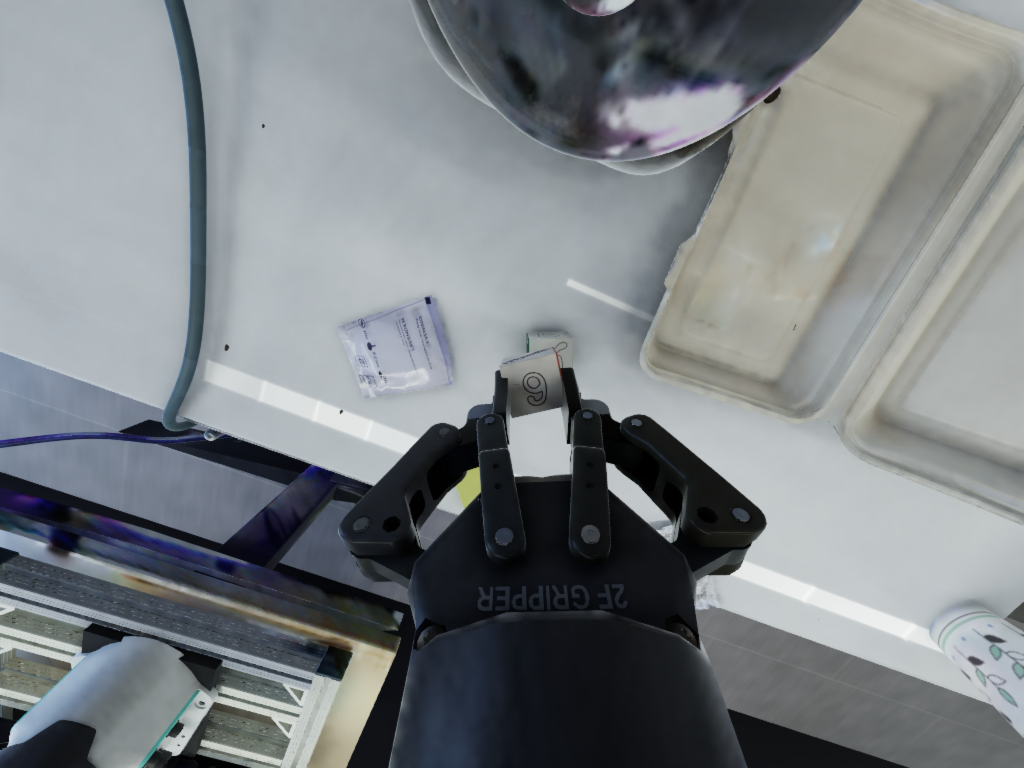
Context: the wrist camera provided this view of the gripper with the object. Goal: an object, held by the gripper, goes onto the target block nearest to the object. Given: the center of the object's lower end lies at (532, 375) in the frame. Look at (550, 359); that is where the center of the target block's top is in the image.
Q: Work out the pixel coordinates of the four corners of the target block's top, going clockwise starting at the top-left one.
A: (527, 338), (573, 337), (572, 379), (528, 380)
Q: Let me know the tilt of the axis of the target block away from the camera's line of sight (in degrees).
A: 14 degrees
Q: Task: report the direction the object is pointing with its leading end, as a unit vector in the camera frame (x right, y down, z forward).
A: [0.03, -0.20, 0.98]
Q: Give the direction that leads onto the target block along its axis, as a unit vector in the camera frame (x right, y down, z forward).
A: [0.02, -0.29, 0.96]
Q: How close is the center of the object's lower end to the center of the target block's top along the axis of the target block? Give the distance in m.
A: Unclear when looking along the axis: probably 0.019 to 0.044 m. A look from the side would settle it.
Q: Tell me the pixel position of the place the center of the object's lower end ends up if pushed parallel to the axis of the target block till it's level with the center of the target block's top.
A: (530, 362)
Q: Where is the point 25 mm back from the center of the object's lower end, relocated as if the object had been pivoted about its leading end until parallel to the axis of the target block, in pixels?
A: (534, 388)
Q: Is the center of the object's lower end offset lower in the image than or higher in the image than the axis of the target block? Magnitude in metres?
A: lower, 0.002 m
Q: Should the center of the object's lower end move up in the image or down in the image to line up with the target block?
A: up
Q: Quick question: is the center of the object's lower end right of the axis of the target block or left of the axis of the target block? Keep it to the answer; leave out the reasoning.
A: left
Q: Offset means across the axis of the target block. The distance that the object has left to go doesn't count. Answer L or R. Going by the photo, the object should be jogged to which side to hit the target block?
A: R
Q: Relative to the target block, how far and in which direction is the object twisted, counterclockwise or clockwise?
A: It's twisted 12° counterclockwise.
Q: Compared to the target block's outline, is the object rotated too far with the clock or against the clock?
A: against
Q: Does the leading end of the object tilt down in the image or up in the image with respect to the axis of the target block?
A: down
